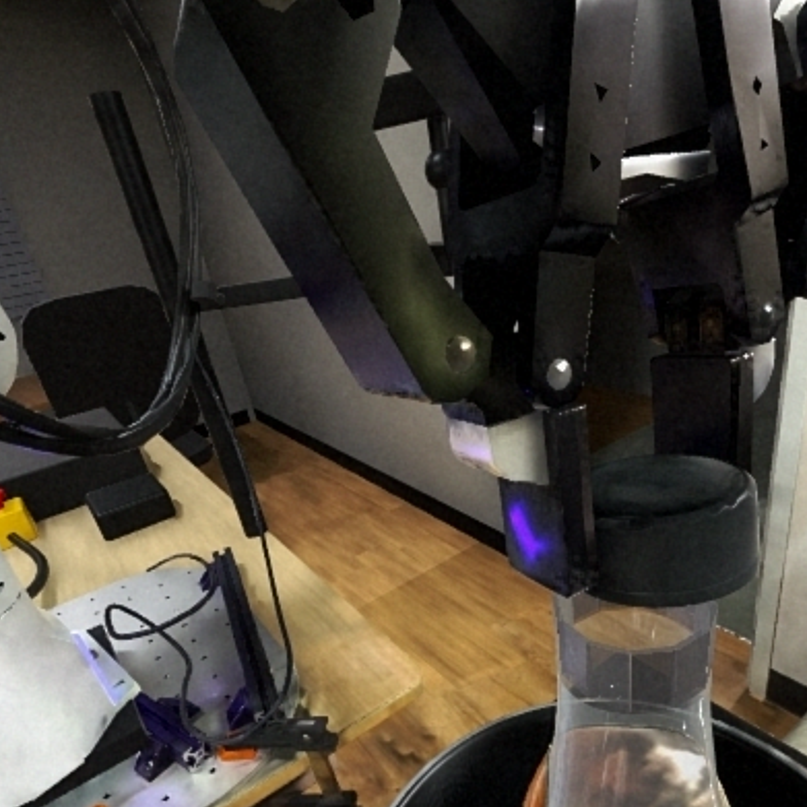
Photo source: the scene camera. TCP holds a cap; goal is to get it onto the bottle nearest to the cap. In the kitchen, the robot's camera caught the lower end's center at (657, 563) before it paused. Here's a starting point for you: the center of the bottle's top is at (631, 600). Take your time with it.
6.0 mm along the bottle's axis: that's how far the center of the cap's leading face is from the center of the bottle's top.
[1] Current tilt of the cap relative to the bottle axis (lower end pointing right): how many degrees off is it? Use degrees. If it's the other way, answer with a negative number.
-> 5
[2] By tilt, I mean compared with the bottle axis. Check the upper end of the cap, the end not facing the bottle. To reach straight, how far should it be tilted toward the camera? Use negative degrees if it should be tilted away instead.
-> 6°
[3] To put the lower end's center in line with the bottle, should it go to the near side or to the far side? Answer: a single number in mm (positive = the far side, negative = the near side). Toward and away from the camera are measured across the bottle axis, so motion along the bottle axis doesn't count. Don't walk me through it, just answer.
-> -6.1
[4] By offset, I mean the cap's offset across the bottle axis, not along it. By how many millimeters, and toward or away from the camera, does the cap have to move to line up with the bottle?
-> 6.1 mm toward the camera.
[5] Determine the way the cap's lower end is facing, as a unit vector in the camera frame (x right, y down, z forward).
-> [0.20, 0.91, 0.36]
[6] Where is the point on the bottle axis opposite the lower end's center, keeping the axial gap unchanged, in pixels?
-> (631, 578)
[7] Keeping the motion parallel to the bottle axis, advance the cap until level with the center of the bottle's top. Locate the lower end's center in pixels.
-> (657, 585)
